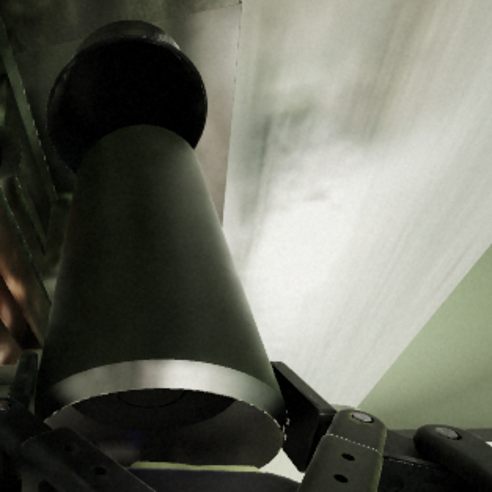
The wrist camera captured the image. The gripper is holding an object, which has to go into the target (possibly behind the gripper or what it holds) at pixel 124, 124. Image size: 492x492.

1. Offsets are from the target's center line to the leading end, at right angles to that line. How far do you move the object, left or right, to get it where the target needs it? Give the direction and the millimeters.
6.0 mm left

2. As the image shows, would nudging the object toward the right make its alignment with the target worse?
Yes

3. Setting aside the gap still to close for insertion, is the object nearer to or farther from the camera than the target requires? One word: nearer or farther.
farther

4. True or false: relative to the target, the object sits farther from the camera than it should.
True

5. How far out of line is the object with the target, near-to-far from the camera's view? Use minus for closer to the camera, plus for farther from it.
+27.5 mm

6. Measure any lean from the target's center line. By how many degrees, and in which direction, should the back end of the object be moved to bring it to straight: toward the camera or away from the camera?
7°, away from the camera

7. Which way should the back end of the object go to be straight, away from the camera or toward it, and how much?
Away from the camera, 7 degrees.
